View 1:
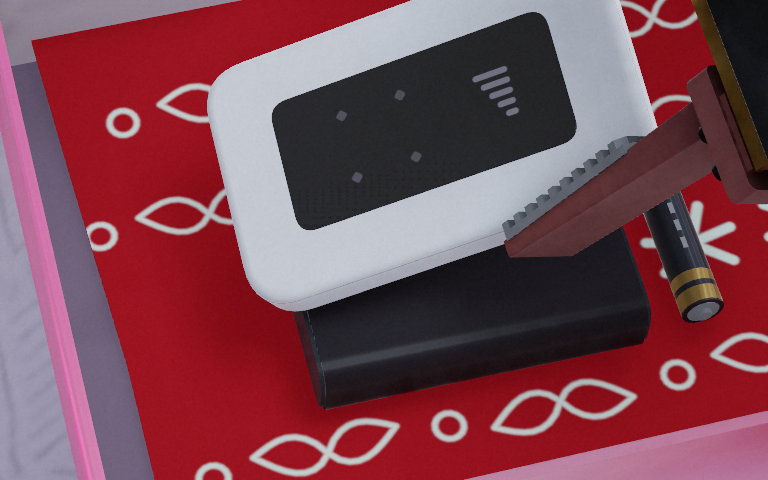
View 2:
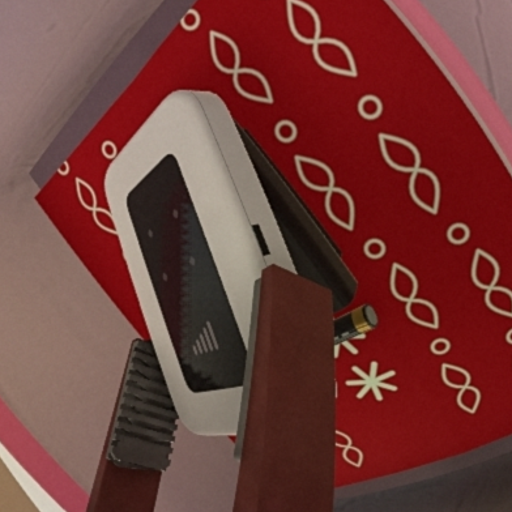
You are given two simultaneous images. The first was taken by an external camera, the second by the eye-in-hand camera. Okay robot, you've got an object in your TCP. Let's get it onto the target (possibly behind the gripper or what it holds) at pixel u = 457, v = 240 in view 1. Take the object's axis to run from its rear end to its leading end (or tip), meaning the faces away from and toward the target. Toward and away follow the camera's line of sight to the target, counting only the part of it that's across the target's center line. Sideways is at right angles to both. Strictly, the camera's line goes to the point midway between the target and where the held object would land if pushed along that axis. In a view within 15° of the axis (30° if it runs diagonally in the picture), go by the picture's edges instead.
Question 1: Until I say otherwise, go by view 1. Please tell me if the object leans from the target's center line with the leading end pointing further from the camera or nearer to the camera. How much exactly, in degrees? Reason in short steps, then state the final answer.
Leading end at (439, 139)
10 mm back along its center line: (426, 126)
If it were straight, that would be at (441, 113)
The difference has a component of 11.8 px nearer to the camera
At about 3.71 px/mm, that's 11.8 / 3.71 = 3.2 mm
Its rear end leans asin(3.2 / 10) = 19° that way, so its leading end points further from the camera
=> 19° further
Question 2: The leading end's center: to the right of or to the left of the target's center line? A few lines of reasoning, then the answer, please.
Leading end at (439, 139), target at (457, 240)
Gap along the axis ≈ 25.7 mm
Pushed straight on, it lands at (433, 201)
Its miss has a component of 26.8 px to the left
Scale that way ≈ 4.3 px/mm
Offset = 26.8 / 4.3 = 6.2 mm
=> left
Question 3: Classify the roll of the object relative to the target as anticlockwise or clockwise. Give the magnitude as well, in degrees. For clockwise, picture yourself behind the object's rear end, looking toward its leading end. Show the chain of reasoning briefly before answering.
Across its leading end, its midline runs from (246, 207) to (640, 68)
Matched to the target, that would run from (248, 214) to (637, 61)
So it's rolled about 2° clockwise
=> 2° clockwise
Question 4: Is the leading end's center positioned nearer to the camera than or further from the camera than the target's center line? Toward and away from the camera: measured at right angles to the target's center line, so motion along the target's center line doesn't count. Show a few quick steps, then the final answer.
View 1: leading end at (439, 139), target at (457, 240)
View 2: leading end at (219, 269), target at (230, 254)
Let g be the gap along the axis, d the offset away from view 1's camera, and s the offset to the right in view 1
s ≈ -6.2 mm
In view 1 it looks 22.3 mm out along the axis: 0.53 g + 0.84 d + 0.01 s = 22.3
In view 2 it looks 5.5 mm out along the axis: 0.59 g - 0.67 d + 0.45 s = 5.5
Solving: g = 25.8 mm, d = 10.3 mm
=> further
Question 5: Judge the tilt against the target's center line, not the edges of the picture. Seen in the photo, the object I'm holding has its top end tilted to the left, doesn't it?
Yes
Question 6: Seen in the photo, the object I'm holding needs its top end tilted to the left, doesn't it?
No
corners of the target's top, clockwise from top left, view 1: (266, 180), (587, 119), (652, 302), (317, 370)
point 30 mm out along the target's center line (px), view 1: (464, 168)
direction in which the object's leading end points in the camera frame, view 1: [0.31, 0.24, 0.92]
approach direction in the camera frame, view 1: [-0.03, 0.53, 0.85]
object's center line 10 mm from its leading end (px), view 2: (193, 276)
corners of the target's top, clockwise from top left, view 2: (123, 204), (212, 126), (349, 308), (242, 355)
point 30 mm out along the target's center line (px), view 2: (192, 297)
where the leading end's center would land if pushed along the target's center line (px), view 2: (249, 234)
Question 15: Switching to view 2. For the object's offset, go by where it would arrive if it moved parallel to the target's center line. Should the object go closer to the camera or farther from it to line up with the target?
Farther
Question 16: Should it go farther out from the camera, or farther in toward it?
Farther out from the camera, 11.9 mm.
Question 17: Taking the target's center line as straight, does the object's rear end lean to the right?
no
